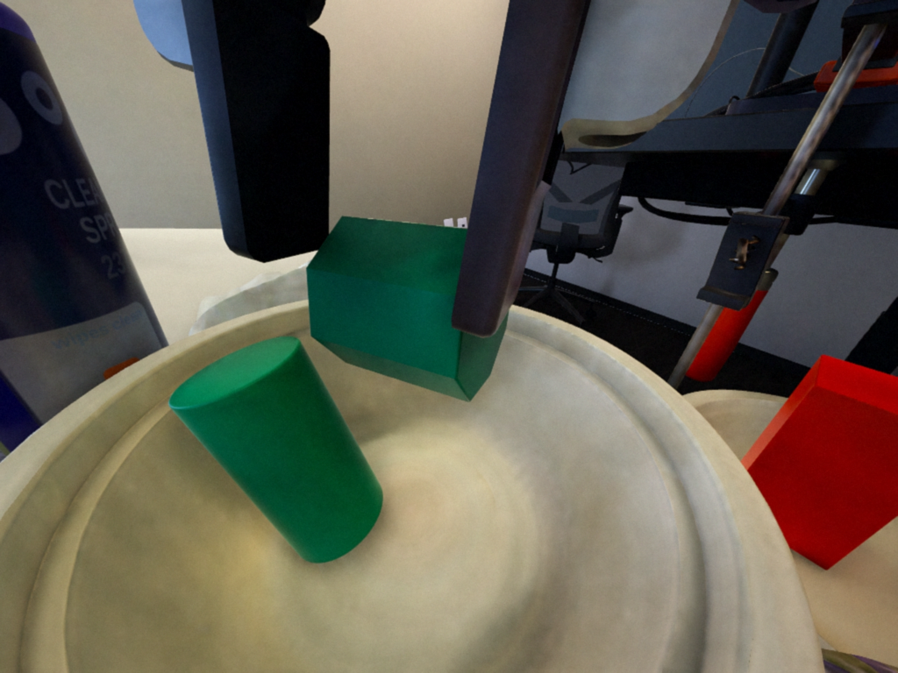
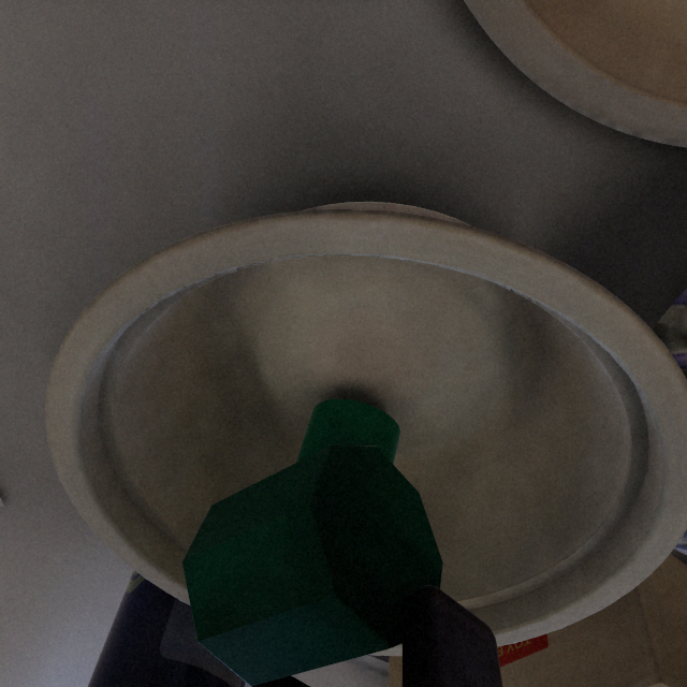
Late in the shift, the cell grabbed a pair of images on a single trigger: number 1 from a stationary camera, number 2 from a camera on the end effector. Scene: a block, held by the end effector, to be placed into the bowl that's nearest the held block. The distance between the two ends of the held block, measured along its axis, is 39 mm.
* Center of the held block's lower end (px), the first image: x=417, y=369
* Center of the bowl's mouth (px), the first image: x=408, y=392
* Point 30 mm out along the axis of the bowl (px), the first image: x=407, y=285
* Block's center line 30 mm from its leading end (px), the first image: x=424, y=261
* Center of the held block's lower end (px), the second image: x=336, y=496
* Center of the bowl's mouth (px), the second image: x=358, y=499
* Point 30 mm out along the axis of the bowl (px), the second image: x=346, y=615
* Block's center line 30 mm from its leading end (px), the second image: x=301, y=605
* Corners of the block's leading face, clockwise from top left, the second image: x=255, y=497, x=372, y=440, x=423, y=496, x=304, y=545
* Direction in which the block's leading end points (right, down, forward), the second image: [0.22, -0.53, 0.82]
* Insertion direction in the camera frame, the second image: [0.10, -0.62, 0.78]
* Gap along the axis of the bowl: 3 mm
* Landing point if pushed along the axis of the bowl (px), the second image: x=337, y=486
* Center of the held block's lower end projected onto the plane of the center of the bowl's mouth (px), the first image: x=417, y=378

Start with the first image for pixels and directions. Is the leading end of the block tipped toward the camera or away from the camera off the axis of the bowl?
Toward

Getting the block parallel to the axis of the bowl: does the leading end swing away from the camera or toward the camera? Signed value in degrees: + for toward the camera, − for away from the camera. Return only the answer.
-8

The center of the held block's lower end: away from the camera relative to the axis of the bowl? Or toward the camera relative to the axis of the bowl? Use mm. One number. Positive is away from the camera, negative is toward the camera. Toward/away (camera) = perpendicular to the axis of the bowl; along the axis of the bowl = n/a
6

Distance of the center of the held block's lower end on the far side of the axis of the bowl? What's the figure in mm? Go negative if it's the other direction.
6

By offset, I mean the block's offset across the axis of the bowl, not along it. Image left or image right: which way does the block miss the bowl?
Image right

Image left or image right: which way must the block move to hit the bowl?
Image left

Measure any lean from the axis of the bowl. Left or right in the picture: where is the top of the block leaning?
Right

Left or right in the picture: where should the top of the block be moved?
Left

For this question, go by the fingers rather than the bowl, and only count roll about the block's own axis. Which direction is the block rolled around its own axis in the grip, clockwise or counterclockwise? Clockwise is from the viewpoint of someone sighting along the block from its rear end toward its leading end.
Clockwise
